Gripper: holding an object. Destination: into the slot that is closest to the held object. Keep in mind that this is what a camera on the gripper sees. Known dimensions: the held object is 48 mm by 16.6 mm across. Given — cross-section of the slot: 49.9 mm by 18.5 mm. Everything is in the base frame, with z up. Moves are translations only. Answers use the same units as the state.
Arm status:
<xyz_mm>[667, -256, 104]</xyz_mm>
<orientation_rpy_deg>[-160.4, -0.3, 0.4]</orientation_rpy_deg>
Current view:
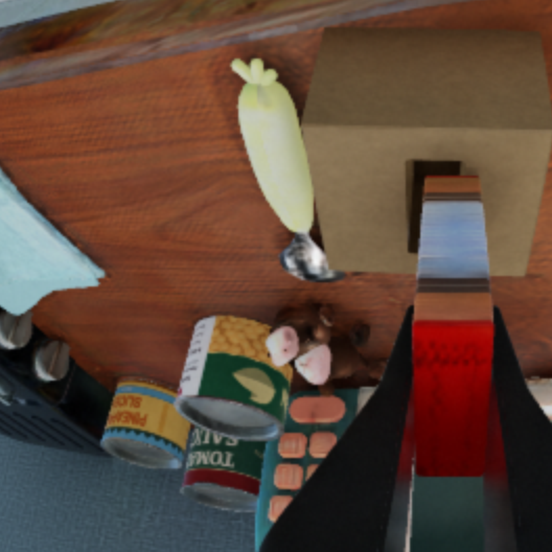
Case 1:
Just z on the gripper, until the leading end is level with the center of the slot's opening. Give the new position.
[667, -256, 91]
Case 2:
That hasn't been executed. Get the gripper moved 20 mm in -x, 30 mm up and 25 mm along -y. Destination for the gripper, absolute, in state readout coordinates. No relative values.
[647, -281, 134]
